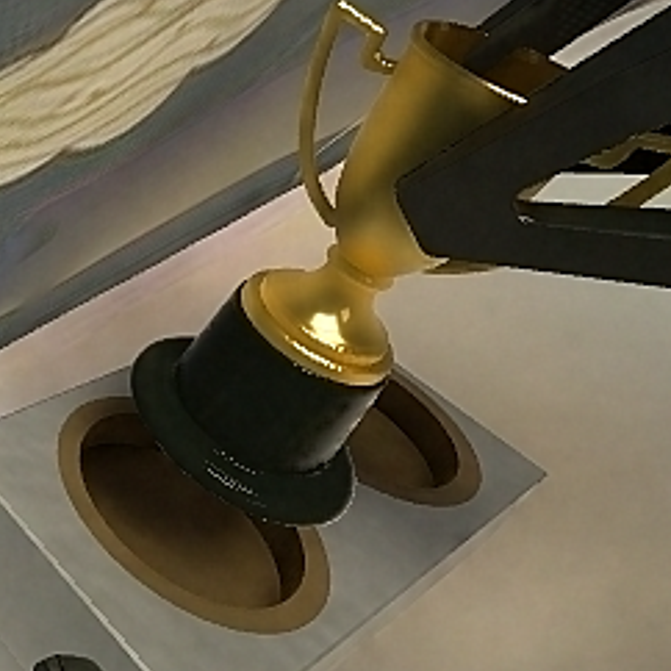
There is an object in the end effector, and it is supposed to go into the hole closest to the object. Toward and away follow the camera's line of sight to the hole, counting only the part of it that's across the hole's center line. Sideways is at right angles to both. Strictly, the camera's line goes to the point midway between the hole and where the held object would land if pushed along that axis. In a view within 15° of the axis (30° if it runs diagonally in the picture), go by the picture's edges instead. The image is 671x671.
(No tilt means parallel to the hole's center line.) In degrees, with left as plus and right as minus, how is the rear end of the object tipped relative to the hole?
-3°
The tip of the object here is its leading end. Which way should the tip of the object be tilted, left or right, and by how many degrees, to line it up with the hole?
Right, 3 degrees
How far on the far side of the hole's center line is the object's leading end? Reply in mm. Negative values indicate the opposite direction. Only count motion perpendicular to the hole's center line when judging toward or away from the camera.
-1.2
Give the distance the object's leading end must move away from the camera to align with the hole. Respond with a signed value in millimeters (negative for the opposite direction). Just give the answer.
1.2
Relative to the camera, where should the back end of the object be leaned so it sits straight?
Away from the camera
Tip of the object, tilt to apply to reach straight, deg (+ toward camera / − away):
2°
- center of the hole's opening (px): (188, 501)
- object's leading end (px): (237, 426)
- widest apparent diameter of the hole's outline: 263 px
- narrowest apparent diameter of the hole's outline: 141 px
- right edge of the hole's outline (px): (301, 584)
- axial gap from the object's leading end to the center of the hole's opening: 26.5 mm
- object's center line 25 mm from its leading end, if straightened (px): (291, 344)
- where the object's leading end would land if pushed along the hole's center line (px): (185, 503)
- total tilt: 3°
